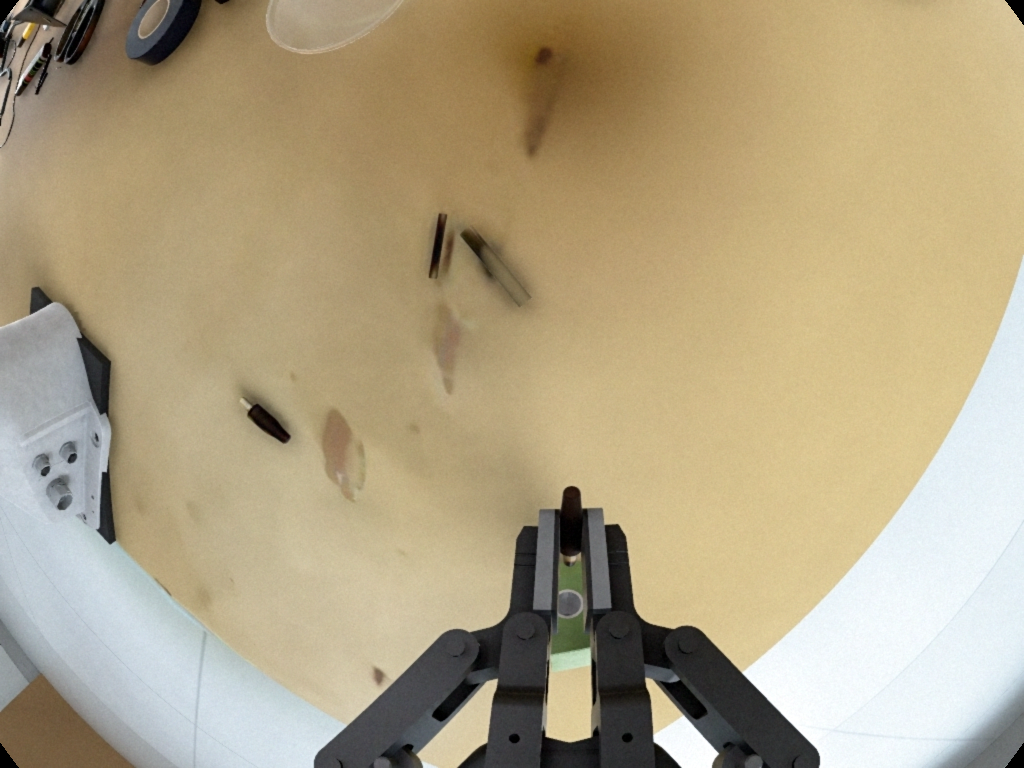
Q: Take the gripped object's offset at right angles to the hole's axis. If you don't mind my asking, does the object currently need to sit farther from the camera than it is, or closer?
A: closer
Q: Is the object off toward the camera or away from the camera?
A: away from the camera
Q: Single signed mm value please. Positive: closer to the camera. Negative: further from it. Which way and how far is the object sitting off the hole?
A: -8
